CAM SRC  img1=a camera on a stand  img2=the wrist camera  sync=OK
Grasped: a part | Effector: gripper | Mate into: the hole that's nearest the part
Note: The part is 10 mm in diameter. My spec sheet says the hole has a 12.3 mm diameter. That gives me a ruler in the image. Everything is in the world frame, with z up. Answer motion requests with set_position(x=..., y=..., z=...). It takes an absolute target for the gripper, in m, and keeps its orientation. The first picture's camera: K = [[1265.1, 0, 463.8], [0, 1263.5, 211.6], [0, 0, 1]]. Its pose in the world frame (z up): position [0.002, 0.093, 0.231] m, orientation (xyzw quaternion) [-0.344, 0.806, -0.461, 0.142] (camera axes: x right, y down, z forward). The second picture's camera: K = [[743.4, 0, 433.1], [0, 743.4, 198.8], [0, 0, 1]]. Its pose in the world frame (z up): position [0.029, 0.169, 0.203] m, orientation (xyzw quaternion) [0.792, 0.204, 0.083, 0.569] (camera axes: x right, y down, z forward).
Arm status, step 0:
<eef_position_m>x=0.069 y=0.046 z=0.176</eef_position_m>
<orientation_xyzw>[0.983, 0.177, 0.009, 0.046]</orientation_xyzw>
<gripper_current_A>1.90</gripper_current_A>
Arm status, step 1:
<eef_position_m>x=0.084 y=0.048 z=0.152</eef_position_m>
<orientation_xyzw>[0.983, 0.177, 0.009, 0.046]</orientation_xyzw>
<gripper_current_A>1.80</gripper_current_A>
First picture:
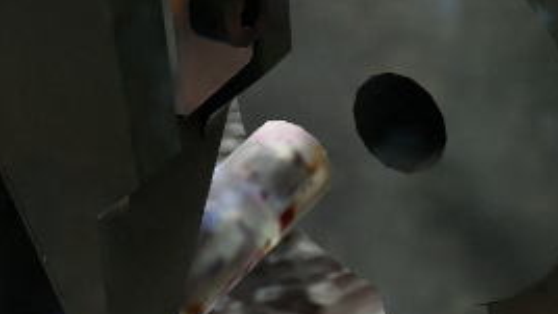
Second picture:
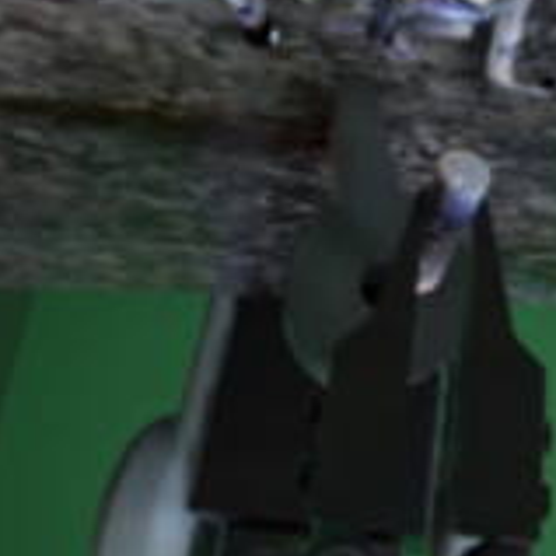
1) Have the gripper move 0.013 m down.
set_position(x=0.084, y=0.048, z=0.139)
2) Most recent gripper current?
1.80 A
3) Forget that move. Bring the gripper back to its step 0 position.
set_position(x=0.069, y=0.046, z=0.176)
